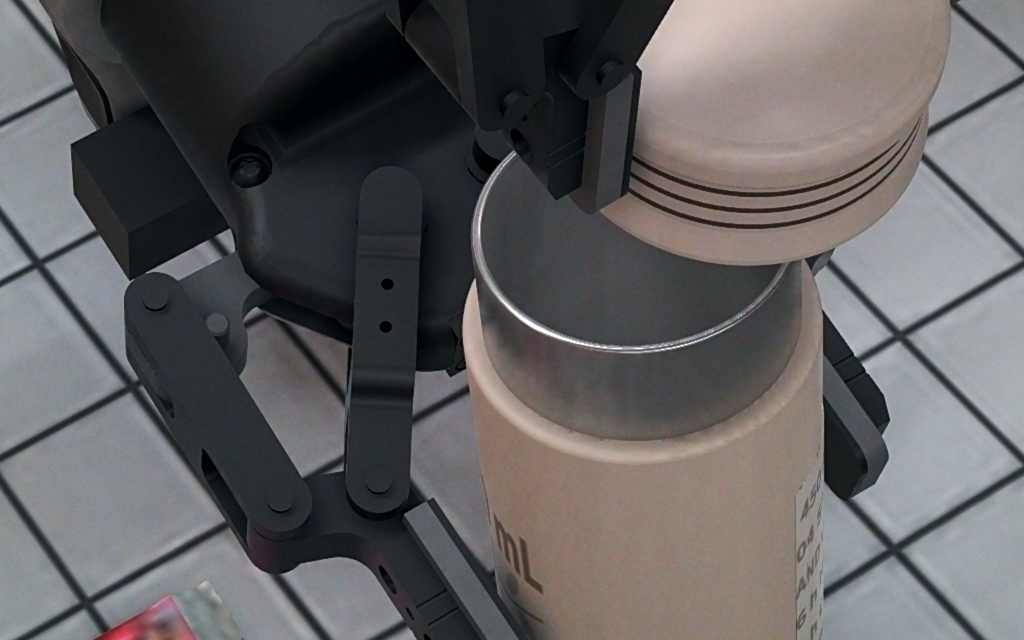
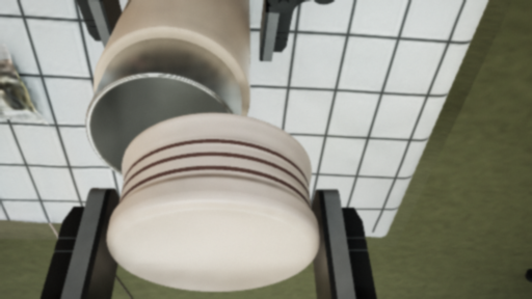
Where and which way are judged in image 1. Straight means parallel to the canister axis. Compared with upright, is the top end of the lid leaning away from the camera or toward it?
toward

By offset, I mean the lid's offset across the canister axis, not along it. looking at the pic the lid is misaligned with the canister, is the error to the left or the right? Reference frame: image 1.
to the right

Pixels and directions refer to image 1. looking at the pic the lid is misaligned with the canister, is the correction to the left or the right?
to the left

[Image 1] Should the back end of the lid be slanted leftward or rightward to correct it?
It should be slanted leftward.

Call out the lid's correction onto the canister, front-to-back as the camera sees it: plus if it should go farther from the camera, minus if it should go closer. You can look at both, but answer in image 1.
-10 mm
